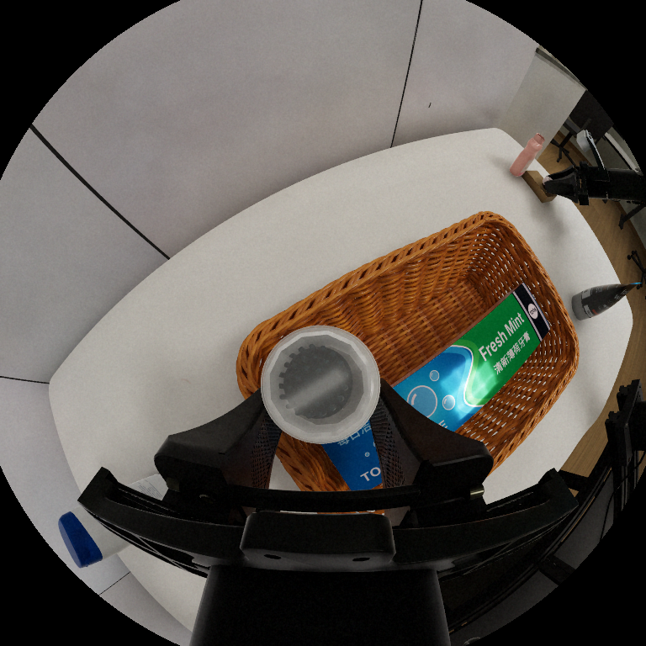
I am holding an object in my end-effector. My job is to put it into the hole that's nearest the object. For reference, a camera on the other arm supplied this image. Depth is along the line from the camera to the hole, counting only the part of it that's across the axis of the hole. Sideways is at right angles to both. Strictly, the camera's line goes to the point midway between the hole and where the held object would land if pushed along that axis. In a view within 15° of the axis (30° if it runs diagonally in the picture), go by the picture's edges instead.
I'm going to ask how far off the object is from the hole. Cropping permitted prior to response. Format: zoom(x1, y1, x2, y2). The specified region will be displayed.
zoom(480, 150, 580, 250)
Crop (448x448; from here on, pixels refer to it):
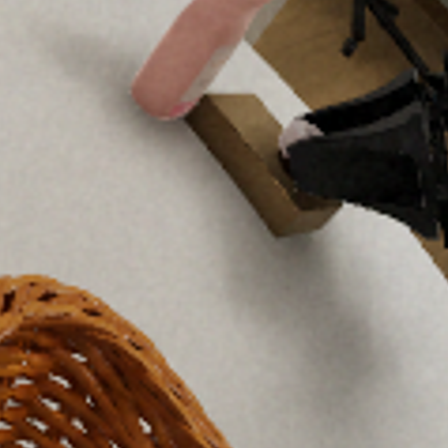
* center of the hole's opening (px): (297, 173)
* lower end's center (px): (297, 158)
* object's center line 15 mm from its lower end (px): (315, 138)
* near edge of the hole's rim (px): (291, 180)
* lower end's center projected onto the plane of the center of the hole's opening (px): (286, 170)
